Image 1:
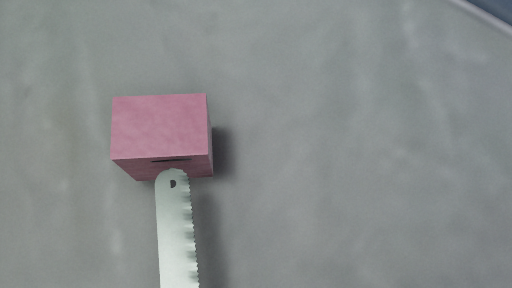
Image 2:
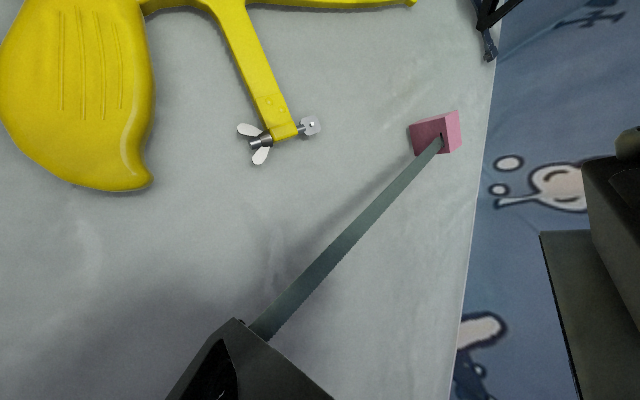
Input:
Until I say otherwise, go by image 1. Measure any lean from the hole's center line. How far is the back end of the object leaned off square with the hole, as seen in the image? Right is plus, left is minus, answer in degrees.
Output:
4°

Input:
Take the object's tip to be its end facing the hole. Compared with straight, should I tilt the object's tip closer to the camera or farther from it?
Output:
Closer to the camera.
